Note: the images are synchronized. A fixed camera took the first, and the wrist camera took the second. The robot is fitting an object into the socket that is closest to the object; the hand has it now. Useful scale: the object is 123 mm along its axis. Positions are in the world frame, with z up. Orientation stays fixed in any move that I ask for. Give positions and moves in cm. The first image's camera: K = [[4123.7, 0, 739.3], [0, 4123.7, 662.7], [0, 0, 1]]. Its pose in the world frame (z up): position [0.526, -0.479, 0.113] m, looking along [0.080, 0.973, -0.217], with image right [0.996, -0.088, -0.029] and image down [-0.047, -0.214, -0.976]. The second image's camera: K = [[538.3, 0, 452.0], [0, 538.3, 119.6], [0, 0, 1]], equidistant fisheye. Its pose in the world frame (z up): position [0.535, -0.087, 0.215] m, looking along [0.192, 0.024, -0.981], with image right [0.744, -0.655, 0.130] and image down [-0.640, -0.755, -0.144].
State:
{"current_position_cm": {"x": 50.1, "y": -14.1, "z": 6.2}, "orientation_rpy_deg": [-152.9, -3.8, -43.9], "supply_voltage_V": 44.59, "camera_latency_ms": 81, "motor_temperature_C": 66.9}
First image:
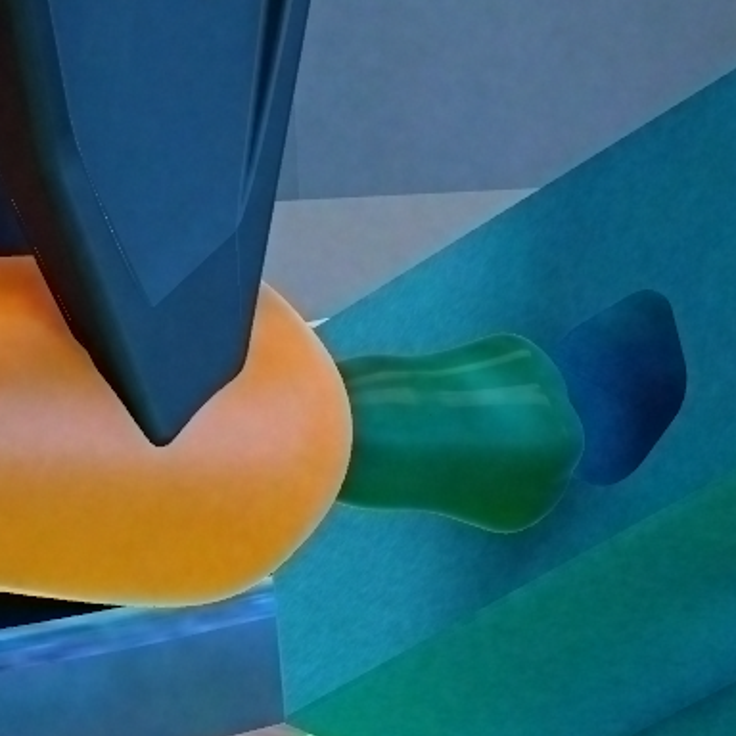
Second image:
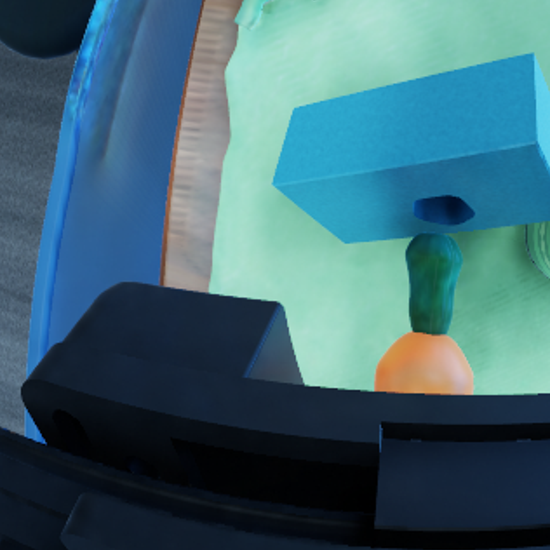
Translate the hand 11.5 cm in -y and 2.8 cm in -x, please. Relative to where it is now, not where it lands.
{"x": -2.8, "y": -11.5, "z": 0.0}
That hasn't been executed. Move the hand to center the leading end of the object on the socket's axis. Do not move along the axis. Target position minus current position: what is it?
{"x": 0.3, "y": 0.1, "z": 0.6}
